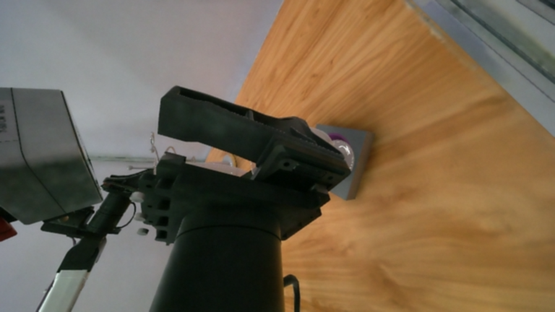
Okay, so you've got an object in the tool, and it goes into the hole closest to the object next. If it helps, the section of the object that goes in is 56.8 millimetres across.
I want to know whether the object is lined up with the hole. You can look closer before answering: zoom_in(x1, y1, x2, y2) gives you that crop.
zoom_in(280, 110, 390, 220)
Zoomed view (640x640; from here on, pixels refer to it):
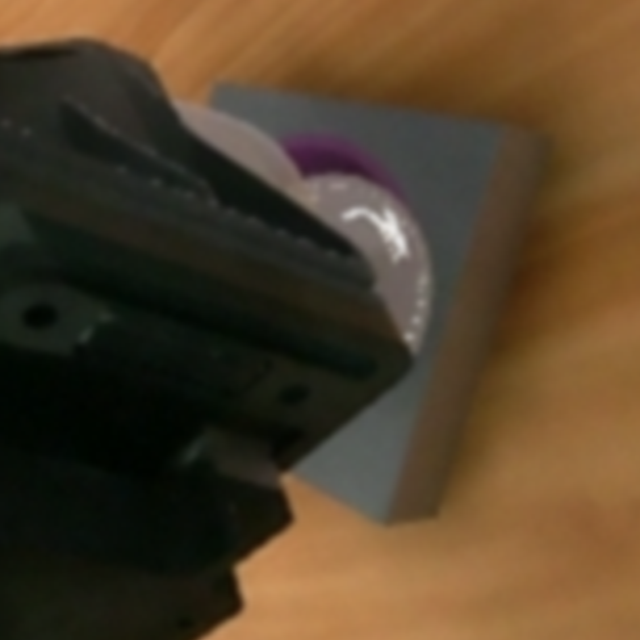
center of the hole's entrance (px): (292, 267)
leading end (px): (325, 293)
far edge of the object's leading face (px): (236, 285)
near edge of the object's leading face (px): (434, 303)
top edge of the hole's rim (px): (303, 146)
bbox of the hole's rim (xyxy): [201, 146, 405, 388]
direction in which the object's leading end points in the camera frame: [0.84, 0.11, 0.54]
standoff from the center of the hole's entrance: 3 mm
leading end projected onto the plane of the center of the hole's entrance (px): (332, 294)
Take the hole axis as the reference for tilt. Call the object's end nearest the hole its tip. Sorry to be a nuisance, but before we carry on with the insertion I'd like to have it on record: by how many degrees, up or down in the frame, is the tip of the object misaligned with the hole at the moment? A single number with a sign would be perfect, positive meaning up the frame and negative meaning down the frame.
-3.0°
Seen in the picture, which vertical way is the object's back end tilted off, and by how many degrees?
Up, 3.0°
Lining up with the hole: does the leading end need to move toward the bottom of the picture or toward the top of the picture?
up
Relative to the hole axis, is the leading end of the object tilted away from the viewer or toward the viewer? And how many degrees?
2.0 deg toward
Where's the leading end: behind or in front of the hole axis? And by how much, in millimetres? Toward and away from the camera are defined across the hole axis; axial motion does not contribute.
12 mm in front
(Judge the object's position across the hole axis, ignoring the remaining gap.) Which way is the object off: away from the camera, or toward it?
toward
